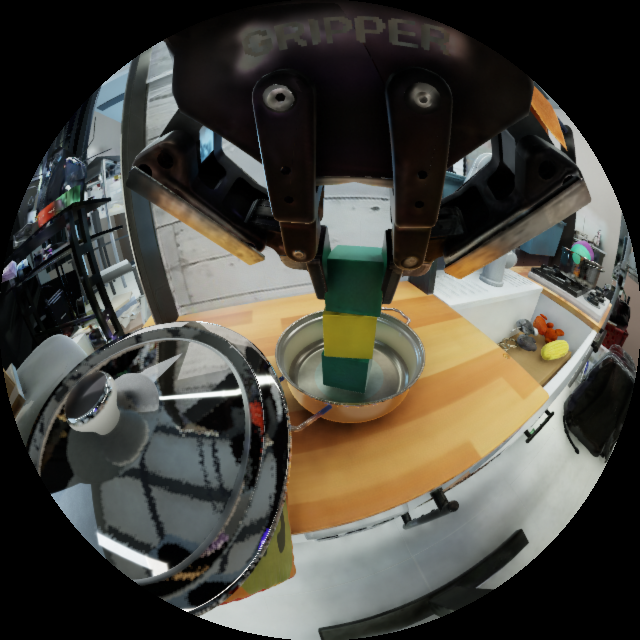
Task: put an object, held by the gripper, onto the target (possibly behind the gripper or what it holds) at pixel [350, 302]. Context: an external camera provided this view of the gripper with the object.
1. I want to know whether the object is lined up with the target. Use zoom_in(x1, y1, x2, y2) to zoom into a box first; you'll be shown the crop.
zoom_in(310, 240, 420, 350)
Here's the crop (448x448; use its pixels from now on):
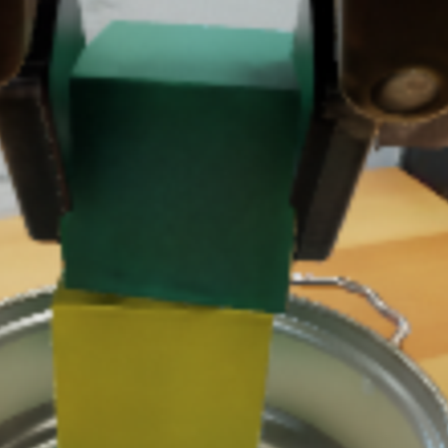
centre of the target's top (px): (166, 256)
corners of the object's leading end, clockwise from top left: (113, 199), (299, 218), (286, 318), (61, 291)
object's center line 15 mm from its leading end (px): (193, 151)
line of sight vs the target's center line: 62°
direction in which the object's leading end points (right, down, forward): [0.05, 0.84, 0.54]
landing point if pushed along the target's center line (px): (190, 259)
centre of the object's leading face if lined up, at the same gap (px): (166, 248)

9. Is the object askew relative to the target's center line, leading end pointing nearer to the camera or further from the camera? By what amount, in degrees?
further, 1°

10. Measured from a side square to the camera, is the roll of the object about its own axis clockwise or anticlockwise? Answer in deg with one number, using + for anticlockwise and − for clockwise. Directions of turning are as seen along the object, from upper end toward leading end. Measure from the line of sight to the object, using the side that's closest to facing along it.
-8

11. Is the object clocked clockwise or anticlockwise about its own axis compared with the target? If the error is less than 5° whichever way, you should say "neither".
clockwise

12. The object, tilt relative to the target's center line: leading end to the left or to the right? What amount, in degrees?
0°

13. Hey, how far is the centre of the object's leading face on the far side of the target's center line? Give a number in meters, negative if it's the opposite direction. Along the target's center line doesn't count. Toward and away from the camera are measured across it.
-0.001

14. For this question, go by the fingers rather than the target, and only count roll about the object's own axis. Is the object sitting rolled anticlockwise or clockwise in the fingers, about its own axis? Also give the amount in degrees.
clockwise, 7°
